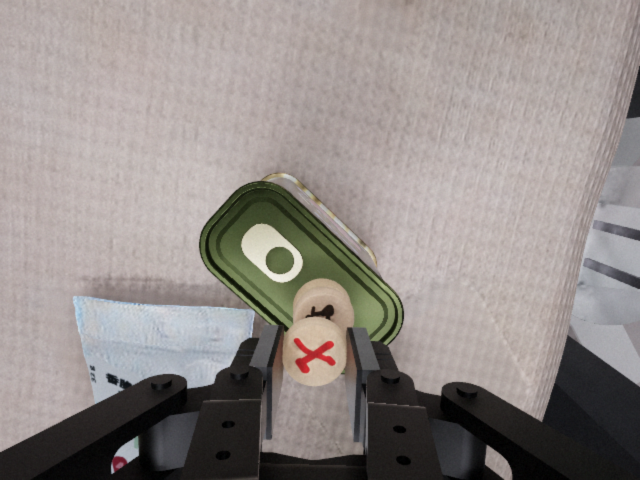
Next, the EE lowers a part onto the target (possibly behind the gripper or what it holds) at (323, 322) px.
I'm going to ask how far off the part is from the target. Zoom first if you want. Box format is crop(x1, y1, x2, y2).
crop(240, 300, 380, 440)
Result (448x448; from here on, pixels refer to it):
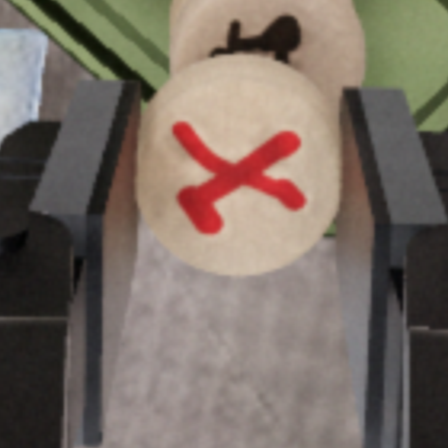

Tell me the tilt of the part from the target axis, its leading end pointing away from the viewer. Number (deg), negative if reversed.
3

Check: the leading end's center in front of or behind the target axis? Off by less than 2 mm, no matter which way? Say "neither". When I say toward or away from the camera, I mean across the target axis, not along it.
behind

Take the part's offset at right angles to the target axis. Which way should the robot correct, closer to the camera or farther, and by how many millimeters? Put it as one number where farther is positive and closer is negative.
-6 mm
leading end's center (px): [239, 146]
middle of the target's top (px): [268, 71]
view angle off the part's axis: 22 degrees
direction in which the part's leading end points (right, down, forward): [0.00, -0.15, 0.99]
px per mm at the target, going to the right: 8.1
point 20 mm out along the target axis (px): [270, 141]
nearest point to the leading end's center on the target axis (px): [269, 96]
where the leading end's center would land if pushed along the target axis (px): [239, 118]
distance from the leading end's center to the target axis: 7 mm
